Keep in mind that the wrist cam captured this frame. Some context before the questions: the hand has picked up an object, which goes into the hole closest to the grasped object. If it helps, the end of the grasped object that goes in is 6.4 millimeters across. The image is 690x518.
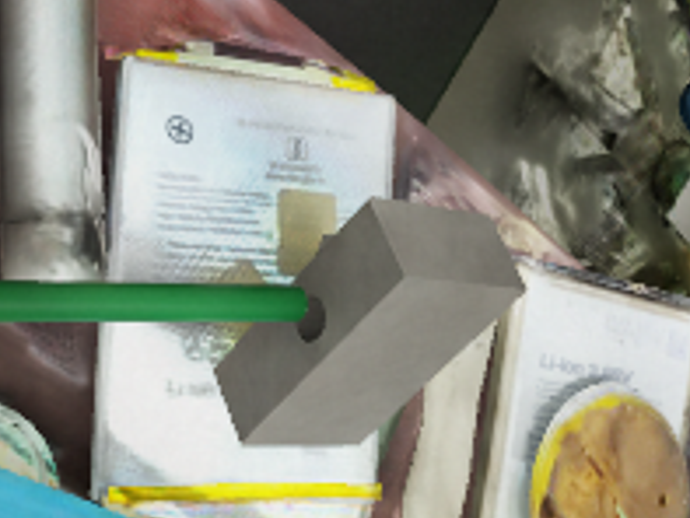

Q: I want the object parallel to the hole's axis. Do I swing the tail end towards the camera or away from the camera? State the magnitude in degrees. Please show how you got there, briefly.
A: Leading end at (297, 303)
50 mm back along its center line: (46, 302)
If it were straight, that would be at (47, 283)
The difference has a component of 0.2 px towards the camera
At about 3.17 px/mm, that's 0.2 / 3.17 = 0.1 mm
Its tail end leans asin(0.1 / 50) = 0° that way
=> 0 degrees
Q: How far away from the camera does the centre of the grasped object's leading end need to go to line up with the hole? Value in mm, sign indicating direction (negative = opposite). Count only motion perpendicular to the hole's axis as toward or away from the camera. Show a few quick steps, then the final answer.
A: Leading end at (297, 303), hole at (310, 318)
Gap along the axis ≈ 1.7 mm
Pushed straight in, it lands at (305, 304)
Its miss has a component of 6.3 px away from the camera
Scale that way ≈ 3.68 px/mm
Offset = 6.3 / 3.68 = 1.7 mm
=> -1.7
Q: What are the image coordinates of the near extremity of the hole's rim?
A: (325, 319)
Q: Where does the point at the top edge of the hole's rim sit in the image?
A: (312, 295)
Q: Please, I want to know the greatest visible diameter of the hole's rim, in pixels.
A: 46
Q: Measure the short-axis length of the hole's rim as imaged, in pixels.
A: 30
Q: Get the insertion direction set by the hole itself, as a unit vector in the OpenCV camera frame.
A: [0.71, 0.03, 0.70]
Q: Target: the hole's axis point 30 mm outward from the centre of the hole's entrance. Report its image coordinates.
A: (168, 308)
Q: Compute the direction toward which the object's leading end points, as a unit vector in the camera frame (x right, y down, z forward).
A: [0.71, -0.03, 0.70]
